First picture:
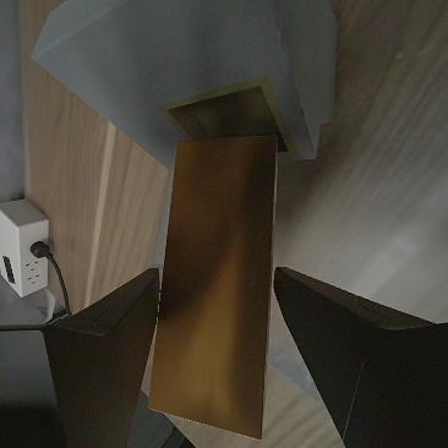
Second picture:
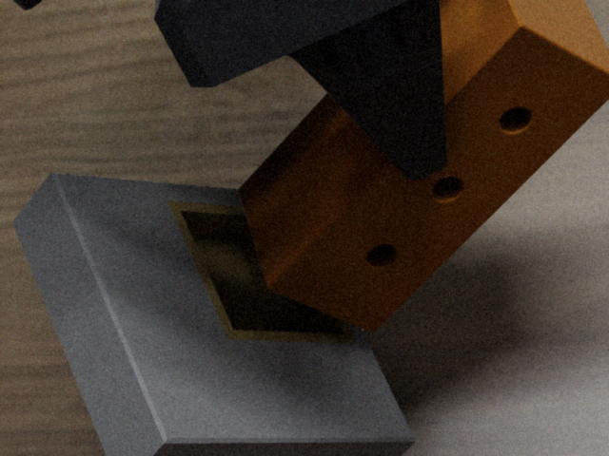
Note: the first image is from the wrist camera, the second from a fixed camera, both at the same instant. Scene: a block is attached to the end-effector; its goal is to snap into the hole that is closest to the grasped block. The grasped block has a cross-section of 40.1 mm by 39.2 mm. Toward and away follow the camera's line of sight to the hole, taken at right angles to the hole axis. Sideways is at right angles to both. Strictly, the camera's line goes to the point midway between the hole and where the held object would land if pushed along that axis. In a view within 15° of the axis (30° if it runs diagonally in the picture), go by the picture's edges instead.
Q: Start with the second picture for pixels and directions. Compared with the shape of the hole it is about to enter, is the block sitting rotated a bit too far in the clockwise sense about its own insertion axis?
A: Yes

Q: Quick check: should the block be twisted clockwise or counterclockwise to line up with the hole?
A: counterclockwise

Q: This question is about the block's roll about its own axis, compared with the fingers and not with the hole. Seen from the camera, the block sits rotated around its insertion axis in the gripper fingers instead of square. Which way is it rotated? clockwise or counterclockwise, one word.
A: counterclockwise

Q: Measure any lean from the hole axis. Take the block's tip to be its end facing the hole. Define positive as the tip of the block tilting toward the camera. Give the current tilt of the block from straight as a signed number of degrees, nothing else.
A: 8

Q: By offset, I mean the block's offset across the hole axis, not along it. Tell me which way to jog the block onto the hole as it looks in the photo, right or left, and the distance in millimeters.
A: Left, 7 millimeters

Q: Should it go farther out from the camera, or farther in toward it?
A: Farther in toward the camera, 7 mm.

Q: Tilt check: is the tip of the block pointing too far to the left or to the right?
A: left

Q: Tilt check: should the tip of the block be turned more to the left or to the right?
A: right

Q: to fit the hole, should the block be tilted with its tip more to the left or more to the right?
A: right
